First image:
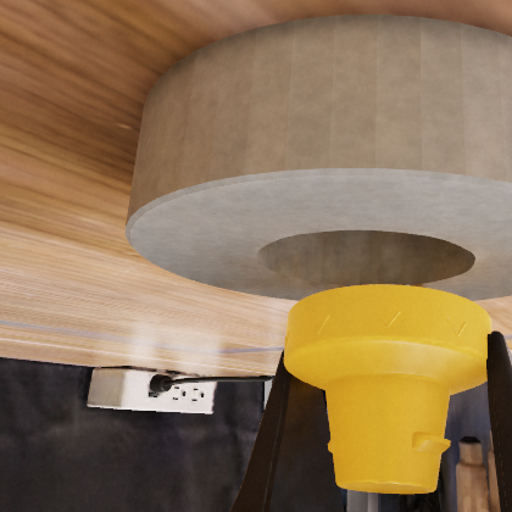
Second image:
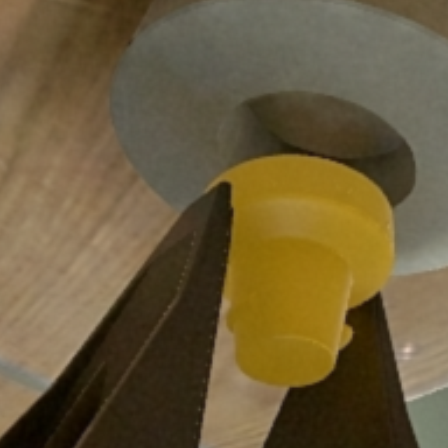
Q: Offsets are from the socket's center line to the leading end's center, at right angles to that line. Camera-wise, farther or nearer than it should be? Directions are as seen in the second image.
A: Farther
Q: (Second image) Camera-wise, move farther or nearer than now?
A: Nearer
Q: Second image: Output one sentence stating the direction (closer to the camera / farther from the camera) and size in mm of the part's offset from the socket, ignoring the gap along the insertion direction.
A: The part is 6.3 mm farther from the camera.
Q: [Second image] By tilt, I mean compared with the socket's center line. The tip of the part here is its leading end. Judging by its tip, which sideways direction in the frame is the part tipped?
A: Left
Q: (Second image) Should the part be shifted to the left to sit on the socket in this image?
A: No
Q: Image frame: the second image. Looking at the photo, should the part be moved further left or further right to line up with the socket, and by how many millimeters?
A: Further right, 0.9 mm
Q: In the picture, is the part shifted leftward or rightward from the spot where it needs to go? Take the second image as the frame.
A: It's shifted leftward.
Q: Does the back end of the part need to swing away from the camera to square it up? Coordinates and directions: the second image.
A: Yes
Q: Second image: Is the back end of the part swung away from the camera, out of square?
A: No
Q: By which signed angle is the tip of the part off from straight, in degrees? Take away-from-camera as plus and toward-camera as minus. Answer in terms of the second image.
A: +6°
